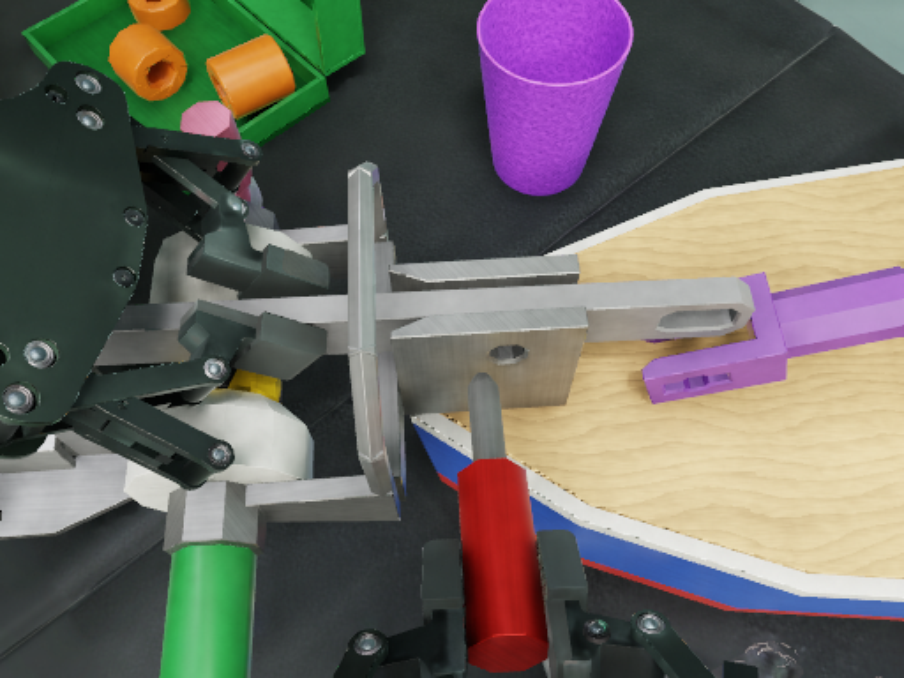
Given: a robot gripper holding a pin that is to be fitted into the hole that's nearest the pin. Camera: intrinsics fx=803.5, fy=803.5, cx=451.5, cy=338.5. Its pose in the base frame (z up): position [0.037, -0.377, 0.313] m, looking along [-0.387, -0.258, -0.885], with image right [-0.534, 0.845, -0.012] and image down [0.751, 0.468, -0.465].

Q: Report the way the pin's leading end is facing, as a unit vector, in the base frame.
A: [-0.77, -0.54, -0.32]

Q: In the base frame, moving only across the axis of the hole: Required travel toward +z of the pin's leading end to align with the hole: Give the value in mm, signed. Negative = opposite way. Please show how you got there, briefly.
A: Move to the right ≈ 7.4 mm, along [-0.58, 0.81, 0.07]
Move further from the camera ≈ -2.6 mm, along [-0.05, 0.06, -1.00]
z: 7.4 × 0.07 + -2.6 × -1.0 = 3.1 mm
Answer: 3.1

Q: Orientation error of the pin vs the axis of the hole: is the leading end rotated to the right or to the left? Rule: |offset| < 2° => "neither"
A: neither

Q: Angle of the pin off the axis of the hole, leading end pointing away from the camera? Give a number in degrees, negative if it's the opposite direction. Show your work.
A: If it were straight, the pin would be seen about 65° from end-on
It's seen about 46° from end-on
Its rear end leans 65 - 46 = 19° nearer to the camera, so its leading end points further from the camera
Answer: 19

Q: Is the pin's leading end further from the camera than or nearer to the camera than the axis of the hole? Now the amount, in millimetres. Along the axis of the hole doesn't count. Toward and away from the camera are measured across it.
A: 2.6 mm further

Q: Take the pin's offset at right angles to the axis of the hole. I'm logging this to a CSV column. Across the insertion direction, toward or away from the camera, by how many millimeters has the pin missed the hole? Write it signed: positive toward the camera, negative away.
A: -2.6

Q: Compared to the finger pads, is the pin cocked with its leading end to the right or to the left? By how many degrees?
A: 1° left

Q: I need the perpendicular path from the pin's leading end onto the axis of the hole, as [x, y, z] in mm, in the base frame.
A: [-4.1, 5.8, 3.1]
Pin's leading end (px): (481, 377)
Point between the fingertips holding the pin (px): (500, 571)
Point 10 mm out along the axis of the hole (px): (510, 389)
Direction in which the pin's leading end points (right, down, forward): [-0.04, -0.69, 0.73]
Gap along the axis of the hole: 4.8 mm
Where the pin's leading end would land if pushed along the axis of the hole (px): (480, 361)
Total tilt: 19°
